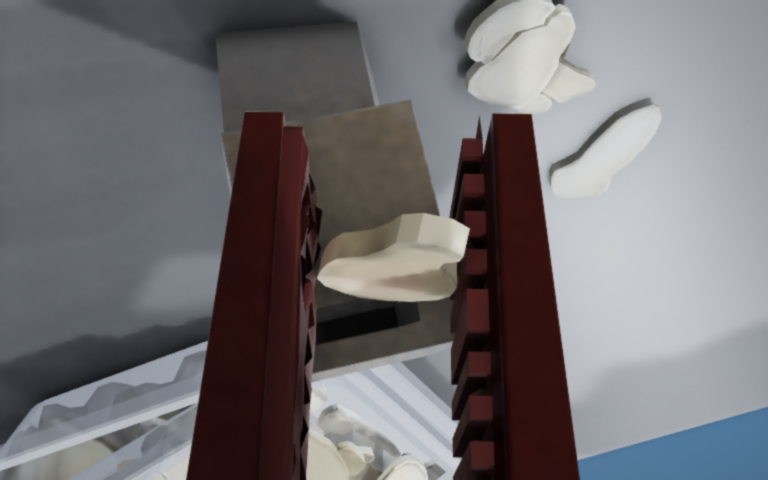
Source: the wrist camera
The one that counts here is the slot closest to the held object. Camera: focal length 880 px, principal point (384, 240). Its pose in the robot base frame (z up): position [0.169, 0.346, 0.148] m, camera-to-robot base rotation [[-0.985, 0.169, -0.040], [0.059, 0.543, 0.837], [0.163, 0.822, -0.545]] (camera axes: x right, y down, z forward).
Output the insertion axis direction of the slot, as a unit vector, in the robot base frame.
[0.13, 0.92, -0.38]
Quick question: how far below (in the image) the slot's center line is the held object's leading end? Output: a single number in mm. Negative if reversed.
0
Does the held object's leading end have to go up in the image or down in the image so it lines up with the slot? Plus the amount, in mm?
0 mm
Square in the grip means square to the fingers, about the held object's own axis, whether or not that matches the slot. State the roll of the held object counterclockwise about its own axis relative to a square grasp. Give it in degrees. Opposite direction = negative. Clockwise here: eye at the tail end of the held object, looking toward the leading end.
-5.3
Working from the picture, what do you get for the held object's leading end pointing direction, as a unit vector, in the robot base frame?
[0.12, 0.92, -0.38]
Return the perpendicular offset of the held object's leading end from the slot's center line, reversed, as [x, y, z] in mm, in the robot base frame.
[-0.2, 0.2, 0.3]
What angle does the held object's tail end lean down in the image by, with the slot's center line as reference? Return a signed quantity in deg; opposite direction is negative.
-0.2
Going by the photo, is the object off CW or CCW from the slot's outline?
It's off 19.4° CW.
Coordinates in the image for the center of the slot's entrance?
(360, 316)
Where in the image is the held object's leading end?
(379, 289)
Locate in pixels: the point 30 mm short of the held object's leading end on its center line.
(418, 239)
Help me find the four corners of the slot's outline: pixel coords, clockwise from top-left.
(296, 312), (414, 287), (422, 321), (304, 347)
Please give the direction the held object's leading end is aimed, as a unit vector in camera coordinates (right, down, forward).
[-0.12, 0.21, 0.97]
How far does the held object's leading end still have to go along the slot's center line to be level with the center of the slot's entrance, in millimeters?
Can't tell exactly when looking along the axis: roughly 15 to 29 mm. A side view would help.
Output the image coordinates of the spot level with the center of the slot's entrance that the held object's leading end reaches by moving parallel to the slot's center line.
(358, 314)
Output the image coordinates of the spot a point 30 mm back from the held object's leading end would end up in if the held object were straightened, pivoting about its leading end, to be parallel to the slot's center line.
(420, 240)
